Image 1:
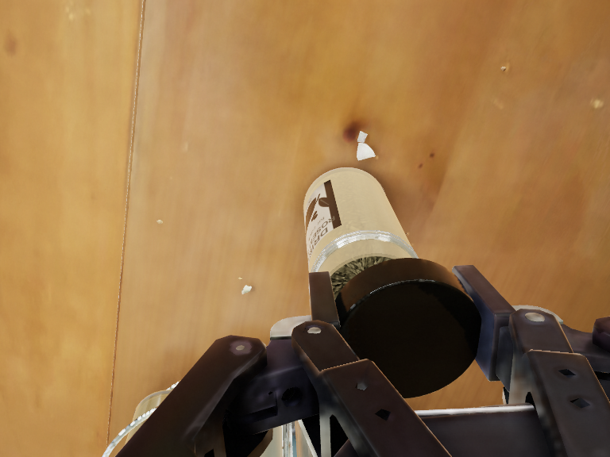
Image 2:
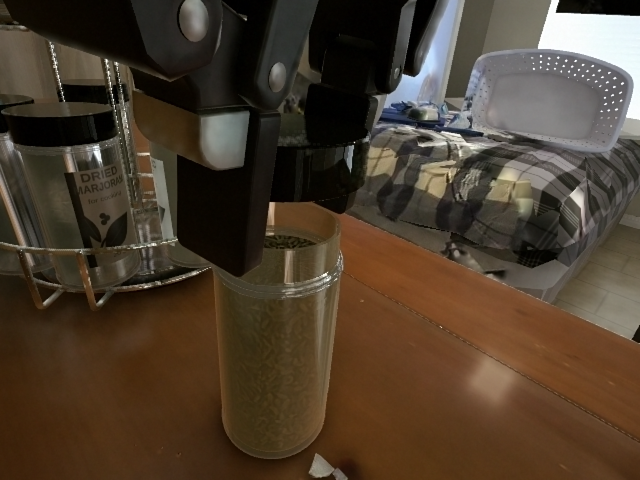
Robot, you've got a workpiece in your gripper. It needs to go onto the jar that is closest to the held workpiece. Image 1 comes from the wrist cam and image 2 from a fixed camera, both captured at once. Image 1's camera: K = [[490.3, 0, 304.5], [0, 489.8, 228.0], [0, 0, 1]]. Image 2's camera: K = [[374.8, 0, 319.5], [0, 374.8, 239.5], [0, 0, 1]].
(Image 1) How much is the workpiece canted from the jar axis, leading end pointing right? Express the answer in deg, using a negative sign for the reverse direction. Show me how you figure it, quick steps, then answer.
Leading end at (399, 318)
10 mm back along its center line: (407, 338)
If it were straight, that would be at (406, 338)
The difference has a component of 0.5 px right
At about 3.37 px/mm, that's 0.5 / 3.37 = 0.1 mm
Its rear end leans asin(0.1 / 10) = 1° that way, so its leading end points left
Answer: -1
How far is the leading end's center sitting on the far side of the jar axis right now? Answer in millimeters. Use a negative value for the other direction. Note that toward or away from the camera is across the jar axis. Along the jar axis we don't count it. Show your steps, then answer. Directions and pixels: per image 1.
Image 1: leading end at (399, 318), jar at (371, 301)
Image 2: leading end at (285, 173), jar at (279, 221)
Let g be the gap along the axis, d the offset away from image 1's camera, and s the offset to the right in image 1
s ≈ 7.1 mm
In image 1 it looks 7.3 mm out along the axis: 0.58 g + 0.81 d - 0.03 s = 7.3
In image 2 it looks 13.4 mm out along the axis: 0.91 g + 0.14 d - 0.38 s = 13.4
Solving: g = 18.3 mm, d = -3.8 mm
Answer: -3.8
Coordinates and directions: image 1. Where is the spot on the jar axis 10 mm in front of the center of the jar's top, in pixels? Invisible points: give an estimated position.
(376, 318)
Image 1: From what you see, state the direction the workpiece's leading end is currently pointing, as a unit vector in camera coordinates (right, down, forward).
[-0.06, -0.44, 0.89]
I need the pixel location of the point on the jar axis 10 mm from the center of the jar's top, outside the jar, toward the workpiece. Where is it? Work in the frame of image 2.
(280, 191)
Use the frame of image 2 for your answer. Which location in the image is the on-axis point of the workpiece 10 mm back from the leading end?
(285, 136)
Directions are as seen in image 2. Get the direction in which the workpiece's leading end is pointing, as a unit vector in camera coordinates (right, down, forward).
[-0.05, 0.89, 0.46]
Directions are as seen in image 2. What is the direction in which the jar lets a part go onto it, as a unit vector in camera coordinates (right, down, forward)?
[-0.07, 0.89, 0.45]
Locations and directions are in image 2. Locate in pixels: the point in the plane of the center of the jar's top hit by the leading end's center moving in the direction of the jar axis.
(283, 232)
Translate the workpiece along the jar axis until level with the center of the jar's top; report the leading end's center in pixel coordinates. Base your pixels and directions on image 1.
(388, 287)
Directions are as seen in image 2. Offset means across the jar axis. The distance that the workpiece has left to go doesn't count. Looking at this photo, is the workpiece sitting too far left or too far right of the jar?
It's sitting too far right.
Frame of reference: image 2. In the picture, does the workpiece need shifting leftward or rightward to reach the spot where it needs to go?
It needs shifting leftward.
